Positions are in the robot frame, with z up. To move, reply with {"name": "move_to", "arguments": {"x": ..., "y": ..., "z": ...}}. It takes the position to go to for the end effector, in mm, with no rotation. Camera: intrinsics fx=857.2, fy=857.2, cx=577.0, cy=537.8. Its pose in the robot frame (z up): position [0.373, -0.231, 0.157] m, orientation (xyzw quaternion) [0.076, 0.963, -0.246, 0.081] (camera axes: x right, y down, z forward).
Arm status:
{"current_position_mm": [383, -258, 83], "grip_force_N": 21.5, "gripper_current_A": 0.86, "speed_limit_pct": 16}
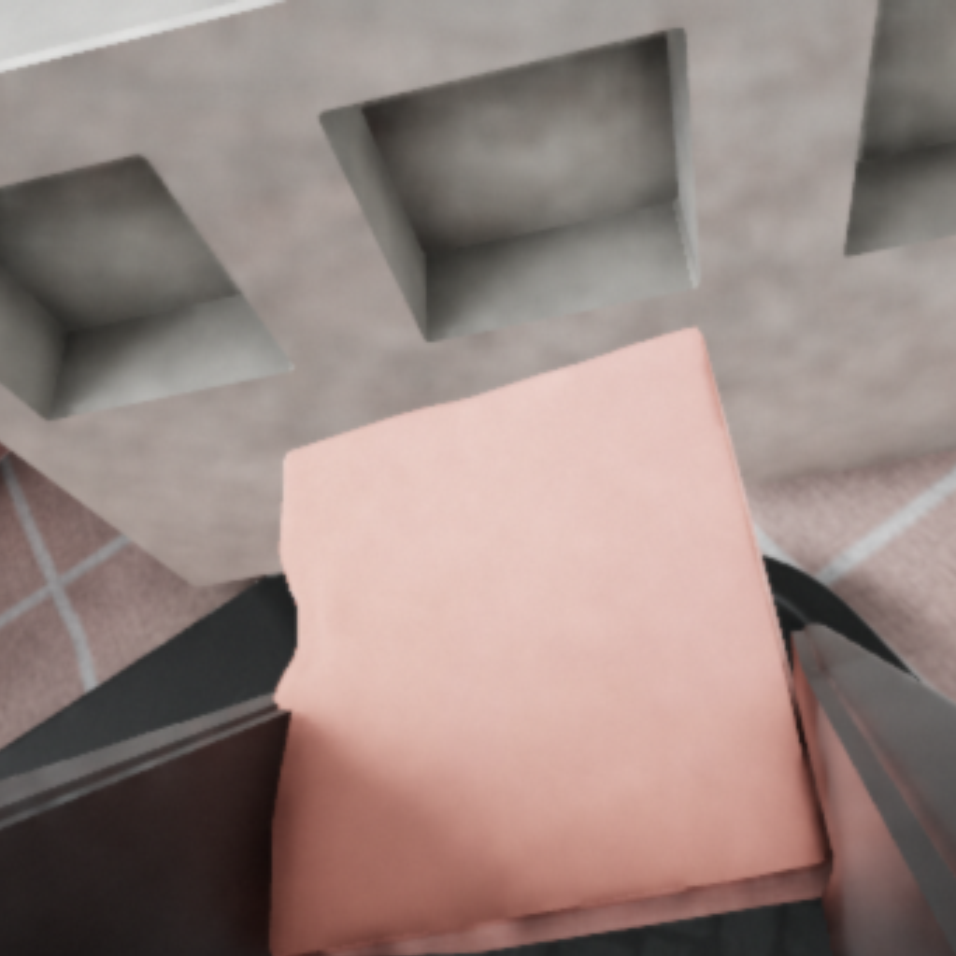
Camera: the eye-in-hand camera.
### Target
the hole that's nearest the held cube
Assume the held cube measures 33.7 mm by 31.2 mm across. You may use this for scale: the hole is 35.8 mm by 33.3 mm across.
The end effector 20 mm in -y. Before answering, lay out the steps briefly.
Now at [383, -258, 83]
Move by [0, -20, 0]
x: 383 + 0 = 383
y: -258 - 20 = -278
z: 83 + 0 = 83
So: {"name": "move_to", "arguments": {"x": 383, "y": -278, "z": 83}}

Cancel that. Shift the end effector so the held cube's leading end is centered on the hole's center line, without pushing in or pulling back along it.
{"name": "move_to", "arguments": {"x": 381, "y": -258, "z": 83}}
